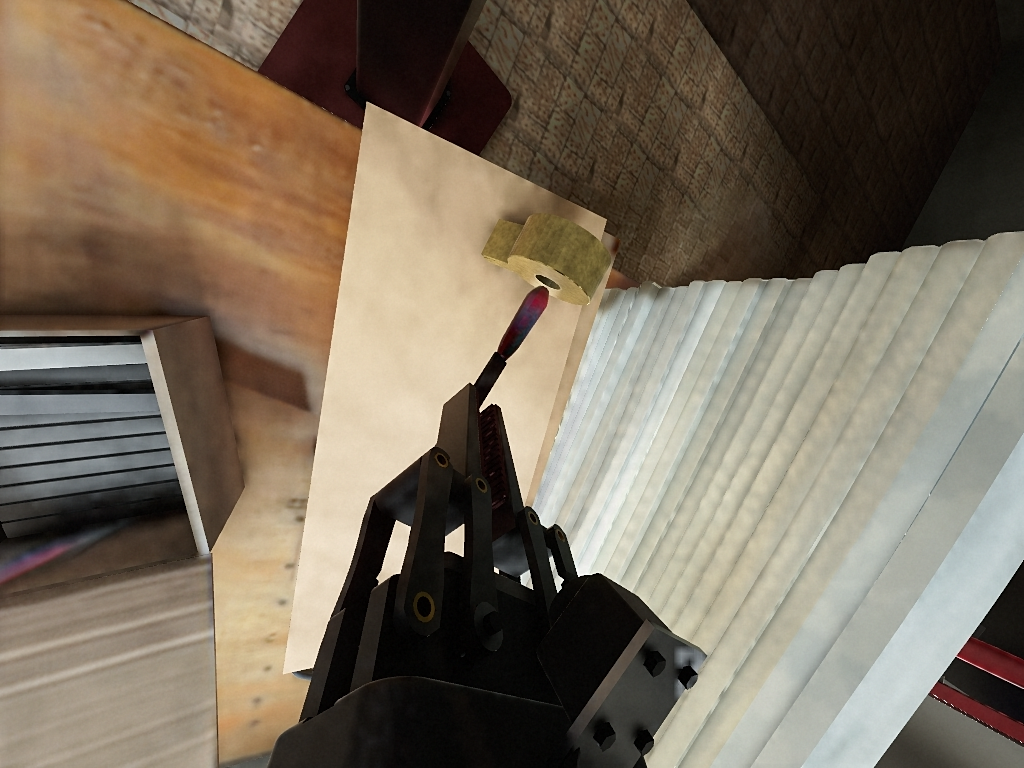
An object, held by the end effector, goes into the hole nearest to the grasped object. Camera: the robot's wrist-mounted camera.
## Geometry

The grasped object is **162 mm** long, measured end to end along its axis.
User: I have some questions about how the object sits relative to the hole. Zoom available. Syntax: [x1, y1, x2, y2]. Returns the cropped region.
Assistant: [470, 250, 590, 370]
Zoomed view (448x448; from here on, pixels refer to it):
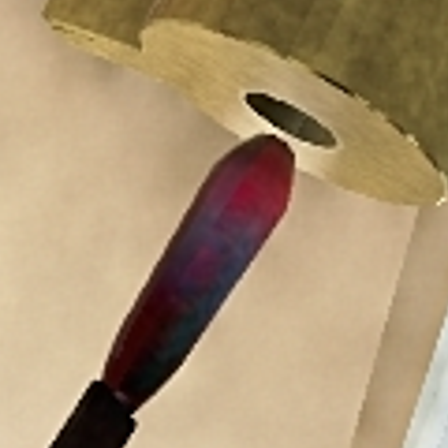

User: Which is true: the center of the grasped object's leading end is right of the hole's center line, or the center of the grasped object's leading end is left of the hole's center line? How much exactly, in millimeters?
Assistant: Left, 0.3 mm

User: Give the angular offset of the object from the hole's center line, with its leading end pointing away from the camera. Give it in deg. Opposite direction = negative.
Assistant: 23

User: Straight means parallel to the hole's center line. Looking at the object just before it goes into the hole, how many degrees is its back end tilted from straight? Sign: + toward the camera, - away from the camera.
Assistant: +23°

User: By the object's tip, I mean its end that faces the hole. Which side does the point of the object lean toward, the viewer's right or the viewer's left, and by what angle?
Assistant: The viewer's right, 3°

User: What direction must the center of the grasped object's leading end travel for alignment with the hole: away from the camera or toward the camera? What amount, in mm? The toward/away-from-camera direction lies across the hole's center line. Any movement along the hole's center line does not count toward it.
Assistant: Hard to tell from this view: somewhere between 2.0 mm toward and 10.0 mm away. I'd look again from closer, or from another side.

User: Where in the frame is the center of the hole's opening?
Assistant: (290, 120)

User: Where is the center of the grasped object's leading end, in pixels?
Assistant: (272, 151)

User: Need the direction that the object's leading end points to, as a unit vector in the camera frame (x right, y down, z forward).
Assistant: [0.48, -0.81, 0.34]

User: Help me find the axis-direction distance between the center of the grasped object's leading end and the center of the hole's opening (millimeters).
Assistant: 6.8 mm

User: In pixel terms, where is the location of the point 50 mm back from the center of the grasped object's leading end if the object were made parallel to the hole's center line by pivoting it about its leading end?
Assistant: (150, 383)

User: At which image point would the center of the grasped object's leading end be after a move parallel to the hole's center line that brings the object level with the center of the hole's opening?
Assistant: (289, 119)
